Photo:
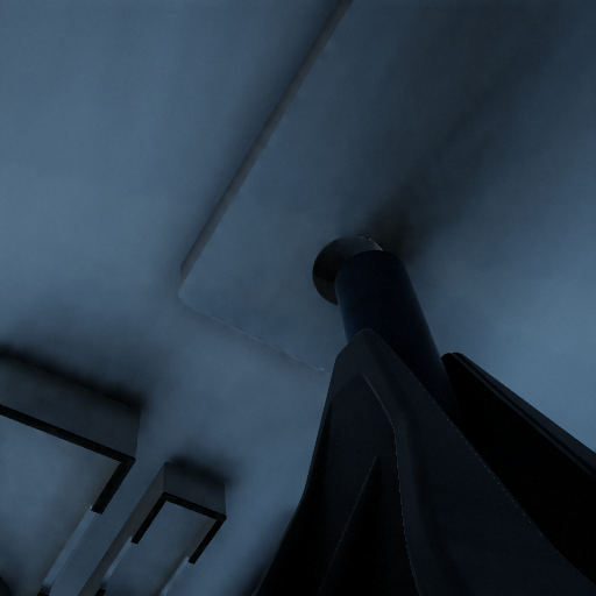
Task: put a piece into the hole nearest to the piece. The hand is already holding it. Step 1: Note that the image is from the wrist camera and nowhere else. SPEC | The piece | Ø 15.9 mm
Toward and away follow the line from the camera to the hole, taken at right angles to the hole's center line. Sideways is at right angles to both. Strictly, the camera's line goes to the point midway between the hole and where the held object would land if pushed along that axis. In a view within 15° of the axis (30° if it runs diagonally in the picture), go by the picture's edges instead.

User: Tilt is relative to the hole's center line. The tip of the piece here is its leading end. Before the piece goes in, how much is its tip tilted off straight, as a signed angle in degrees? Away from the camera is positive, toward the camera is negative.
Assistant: -7°
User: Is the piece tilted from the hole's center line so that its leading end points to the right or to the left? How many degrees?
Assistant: 7° right
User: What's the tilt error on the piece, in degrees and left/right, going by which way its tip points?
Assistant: 7° right
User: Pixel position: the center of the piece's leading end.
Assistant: (371, 280)
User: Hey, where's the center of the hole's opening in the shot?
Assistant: (350, 271)
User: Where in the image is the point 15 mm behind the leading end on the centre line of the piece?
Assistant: (383, 321)
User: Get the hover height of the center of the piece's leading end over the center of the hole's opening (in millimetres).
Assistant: 8
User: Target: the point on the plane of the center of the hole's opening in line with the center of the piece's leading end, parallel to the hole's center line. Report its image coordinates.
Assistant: (362, 266)
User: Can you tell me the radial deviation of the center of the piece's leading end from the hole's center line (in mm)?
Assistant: 3
